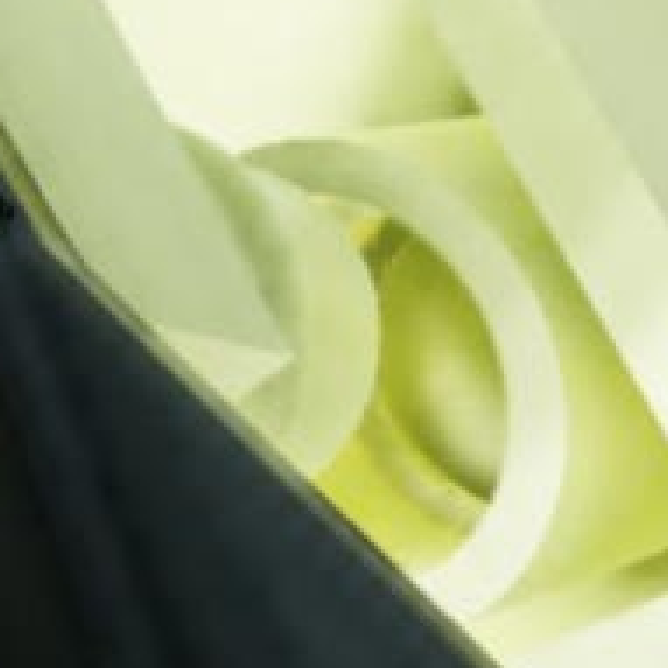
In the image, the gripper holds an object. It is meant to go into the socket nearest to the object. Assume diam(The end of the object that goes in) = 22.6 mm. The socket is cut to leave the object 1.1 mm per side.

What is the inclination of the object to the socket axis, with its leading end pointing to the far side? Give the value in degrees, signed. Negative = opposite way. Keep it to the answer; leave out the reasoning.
6

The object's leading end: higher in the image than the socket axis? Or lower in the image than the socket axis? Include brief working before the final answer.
Leading end at (238, 343), socket at (324, 391)
Gap along the axis ≈ 5.4 mm
Pushed straight in, it lands at (290, 332)
Its miss has a component of 65.4 px toward the top of the picture
Scale that way ≈ 16.07 px/mm
Offset = 65.4 / 16.07 = 4.1 mm
Answer: Higher

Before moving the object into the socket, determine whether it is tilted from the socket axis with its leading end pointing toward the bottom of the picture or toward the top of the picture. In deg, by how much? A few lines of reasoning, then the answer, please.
Leading end at (238, 343)
10 mm back along its center line: (141, 319)
If it were straight, that would be at (135, 364)
The difference has a component of 43.4 px toward the top of the picture
At about 17.02 px/mm, that's 43.4 / 17.02 = 2.5 mm
Its back end leans asin(2.5 / 10) = 14° that way, so its leading end points toward the bottom of the picture
Answer: Down, 14°

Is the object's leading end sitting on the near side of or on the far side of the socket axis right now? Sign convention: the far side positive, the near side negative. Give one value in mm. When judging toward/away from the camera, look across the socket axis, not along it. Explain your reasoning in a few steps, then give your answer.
Leading end at (238, 343), socket at (324, 391)
Gap along the axis ≈ 5.4 mm
Pushed straight in, it lands at (290, 332)
Its miss has a component of 17.0 px to the far side
Scale that way ≈ 13.23 px/mm
Offset = 17.0 / 13.23 = 1.3 mm
Answer: 1.3
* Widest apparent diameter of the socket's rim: 405 px
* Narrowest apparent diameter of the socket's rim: 329 px
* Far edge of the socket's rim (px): (171, 423)
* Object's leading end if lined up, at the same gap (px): (273, 403)
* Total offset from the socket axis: 4.3 mm
